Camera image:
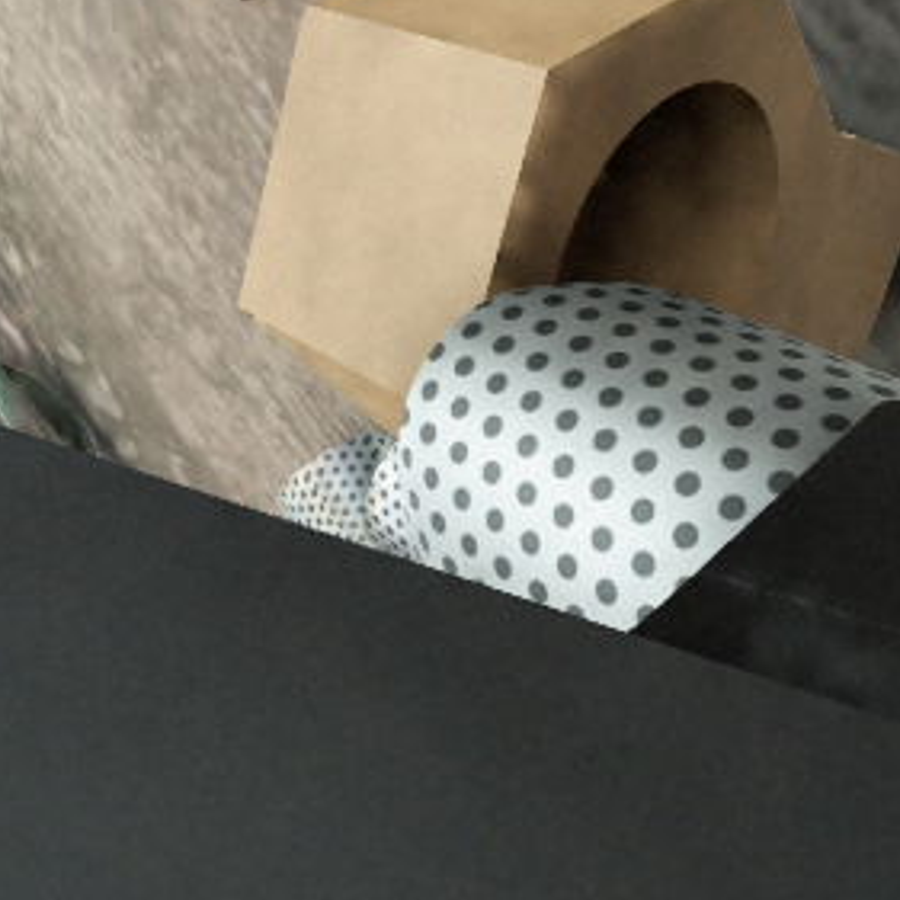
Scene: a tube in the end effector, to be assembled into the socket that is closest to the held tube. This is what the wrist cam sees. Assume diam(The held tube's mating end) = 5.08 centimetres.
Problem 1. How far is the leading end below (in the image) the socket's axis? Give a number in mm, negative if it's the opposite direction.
29.9

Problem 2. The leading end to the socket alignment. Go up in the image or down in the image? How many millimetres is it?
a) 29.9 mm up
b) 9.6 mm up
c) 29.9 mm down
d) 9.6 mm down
a

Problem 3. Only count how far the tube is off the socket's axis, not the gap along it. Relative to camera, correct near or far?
Far

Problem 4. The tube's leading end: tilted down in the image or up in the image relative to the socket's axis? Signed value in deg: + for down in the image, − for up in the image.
-1

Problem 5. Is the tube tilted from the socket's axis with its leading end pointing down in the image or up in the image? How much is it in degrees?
1 degree up

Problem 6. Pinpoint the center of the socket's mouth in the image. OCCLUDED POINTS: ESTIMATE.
(672, 266)

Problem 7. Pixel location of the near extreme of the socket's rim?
(579, 209)

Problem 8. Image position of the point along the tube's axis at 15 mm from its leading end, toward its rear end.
(607, 487)

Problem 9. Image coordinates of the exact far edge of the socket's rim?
(746, 311)

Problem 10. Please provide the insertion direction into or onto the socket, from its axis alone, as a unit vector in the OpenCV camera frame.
[-0.67, -0.35, 0.65]

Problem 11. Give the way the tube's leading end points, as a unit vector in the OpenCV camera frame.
[-0.67, -0.36, 0.65]

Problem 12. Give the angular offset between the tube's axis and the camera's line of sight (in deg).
56

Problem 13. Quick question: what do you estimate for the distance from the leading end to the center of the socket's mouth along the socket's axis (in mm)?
3.0

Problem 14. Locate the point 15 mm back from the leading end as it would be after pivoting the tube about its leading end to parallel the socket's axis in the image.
(608, 486)

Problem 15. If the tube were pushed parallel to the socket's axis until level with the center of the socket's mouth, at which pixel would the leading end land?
(499, 428)

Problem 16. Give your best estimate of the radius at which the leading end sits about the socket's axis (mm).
37.5
